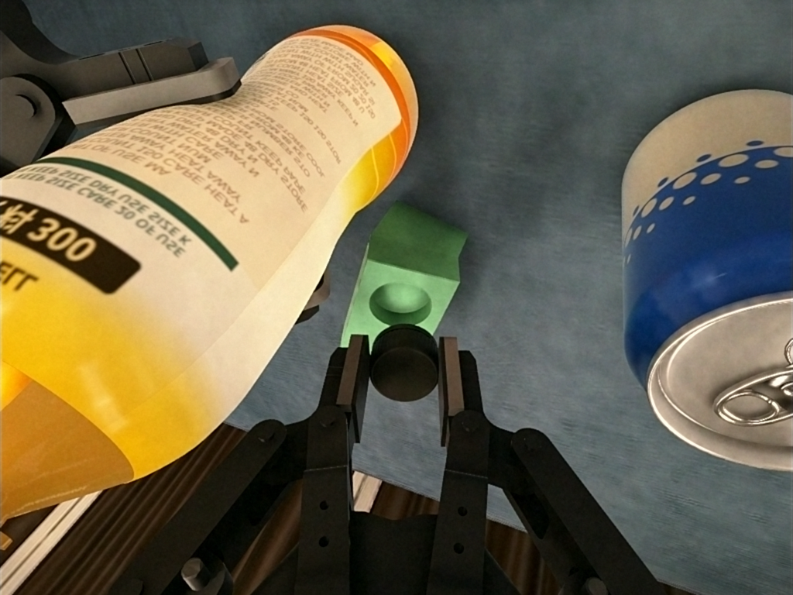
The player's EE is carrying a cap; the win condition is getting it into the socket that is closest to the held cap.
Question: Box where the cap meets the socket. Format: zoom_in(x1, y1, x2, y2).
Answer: zoom_in(330, 240, 510, 420)
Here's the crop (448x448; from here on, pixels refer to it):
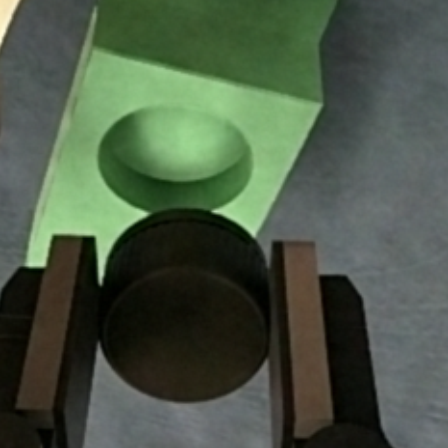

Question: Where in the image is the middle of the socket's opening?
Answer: [175, 163]

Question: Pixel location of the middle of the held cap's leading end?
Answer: [186, 277]

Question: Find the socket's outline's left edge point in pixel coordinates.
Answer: [96, 158]

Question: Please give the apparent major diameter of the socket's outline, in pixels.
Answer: 156 px

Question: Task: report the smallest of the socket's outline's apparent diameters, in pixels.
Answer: 112 px

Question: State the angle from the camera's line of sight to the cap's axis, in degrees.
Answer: 35°

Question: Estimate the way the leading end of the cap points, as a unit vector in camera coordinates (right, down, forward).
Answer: [0.02, -0.47, 0.88]

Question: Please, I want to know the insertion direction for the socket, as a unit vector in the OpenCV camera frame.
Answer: [0.05, -0.68, 0.73]

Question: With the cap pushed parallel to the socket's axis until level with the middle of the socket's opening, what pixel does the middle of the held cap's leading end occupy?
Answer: [192, 157]

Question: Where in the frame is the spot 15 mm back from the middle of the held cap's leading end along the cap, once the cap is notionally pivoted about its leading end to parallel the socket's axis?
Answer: [182, 347]

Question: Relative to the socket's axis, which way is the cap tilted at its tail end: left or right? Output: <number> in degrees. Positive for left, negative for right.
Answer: -1

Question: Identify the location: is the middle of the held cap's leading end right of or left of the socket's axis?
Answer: Right

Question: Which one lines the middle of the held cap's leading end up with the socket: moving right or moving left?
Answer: Left

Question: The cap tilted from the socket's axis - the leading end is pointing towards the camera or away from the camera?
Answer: Away

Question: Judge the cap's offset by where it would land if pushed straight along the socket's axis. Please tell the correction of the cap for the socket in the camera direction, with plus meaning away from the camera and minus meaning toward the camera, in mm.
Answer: +2 mm

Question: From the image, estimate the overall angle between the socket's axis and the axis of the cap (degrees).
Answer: 15°
